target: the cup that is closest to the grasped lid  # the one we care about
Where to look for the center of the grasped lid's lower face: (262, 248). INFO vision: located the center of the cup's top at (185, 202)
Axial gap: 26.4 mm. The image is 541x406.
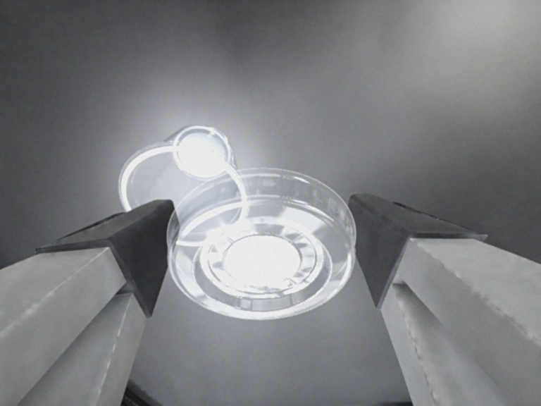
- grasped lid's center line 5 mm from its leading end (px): (262, 263)
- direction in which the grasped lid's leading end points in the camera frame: [-0.03, -0.61, 0.79]
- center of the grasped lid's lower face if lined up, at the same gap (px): (165, 263)
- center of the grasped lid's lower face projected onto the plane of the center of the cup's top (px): (261, 188)
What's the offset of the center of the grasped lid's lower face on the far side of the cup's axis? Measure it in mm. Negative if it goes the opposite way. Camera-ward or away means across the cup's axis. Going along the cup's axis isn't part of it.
-10.9
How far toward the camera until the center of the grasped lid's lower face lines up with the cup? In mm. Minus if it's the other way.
-10.9
